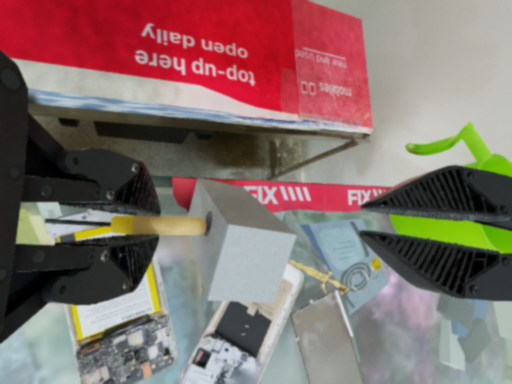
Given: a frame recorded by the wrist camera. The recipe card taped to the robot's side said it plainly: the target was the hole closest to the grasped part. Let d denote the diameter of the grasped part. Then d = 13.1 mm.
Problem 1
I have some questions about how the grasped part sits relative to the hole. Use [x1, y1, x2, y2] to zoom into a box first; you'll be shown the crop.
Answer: [120, 170, 230, 280]
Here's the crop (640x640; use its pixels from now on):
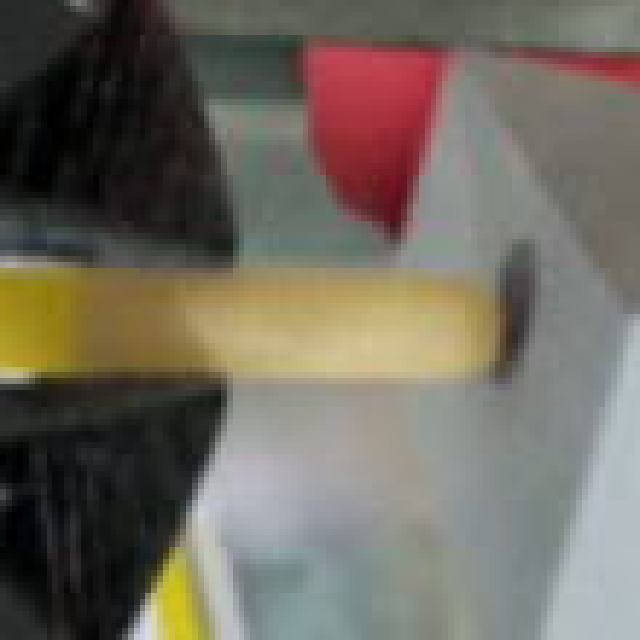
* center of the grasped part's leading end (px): (489, 326)
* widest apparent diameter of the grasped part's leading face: 86 px
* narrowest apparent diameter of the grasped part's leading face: 26 px
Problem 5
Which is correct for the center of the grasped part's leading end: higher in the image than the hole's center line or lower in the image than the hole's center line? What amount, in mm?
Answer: lower, 2 mm
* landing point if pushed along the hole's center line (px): (505, 329)
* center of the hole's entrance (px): (511, 311)
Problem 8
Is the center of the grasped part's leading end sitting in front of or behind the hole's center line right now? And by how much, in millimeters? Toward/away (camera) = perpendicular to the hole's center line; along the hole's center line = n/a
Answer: Unclear from this view: somewhere between 5 mm in front and 7 mm behind. A closer look or another angle would help.
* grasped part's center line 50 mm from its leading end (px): (65, 319)
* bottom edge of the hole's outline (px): (500, 377)
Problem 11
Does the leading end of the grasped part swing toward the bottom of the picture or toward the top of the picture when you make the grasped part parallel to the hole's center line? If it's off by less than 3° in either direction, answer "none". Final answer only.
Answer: down
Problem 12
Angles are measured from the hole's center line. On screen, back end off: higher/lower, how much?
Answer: Lower, 7°
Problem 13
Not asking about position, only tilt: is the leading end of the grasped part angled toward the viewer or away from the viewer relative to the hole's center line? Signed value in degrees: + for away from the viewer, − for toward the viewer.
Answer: 3
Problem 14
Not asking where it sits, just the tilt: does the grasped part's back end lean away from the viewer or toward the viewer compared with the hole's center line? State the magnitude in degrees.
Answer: toward, 3°
